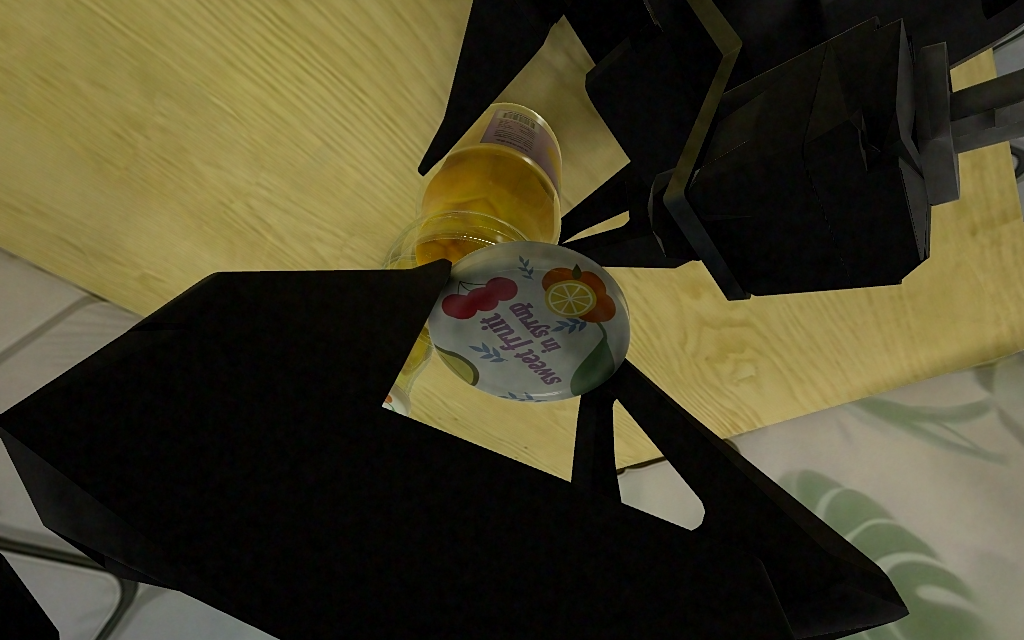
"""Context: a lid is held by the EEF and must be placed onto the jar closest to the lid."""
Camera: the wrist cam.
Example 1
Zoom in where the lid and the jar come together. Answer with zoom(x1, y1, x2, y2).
zoom(300, 20, 860, 580)
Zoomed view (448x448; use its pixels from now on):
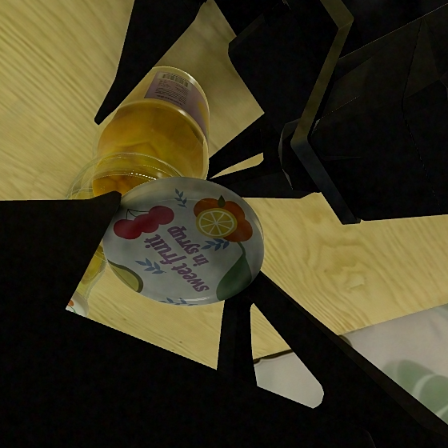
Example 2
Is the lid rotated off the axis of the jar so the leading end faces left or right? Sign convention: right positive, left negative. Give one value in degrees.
1
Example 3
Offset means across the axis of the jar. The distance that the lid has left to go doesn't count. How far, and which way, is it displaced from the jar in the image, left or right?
21.4 mm right
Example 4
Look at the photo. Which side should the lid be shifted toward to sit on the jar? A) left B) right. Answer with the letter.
A
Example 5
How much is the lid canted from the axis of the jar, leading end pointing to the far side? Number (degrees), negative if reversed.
1
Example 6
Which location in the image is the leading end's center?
(182, 244)
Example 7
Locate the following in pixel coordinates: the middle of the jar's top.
(130, 228)
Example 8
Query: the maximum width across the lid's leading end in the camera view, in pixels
157 px
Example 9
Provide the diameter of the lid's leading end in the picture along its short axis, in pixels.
116 px
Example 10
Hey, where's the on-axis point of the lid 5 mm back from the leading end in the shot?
(181, 253)
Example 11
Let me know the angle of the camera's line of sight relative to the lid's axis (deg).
43°
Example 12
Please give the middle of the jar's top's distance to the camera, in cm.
12.0 cm
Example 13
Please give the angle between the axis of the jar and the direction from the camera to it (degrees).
43°
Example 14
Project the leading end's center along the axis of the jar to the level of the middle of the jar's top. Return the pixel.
(183, 232)
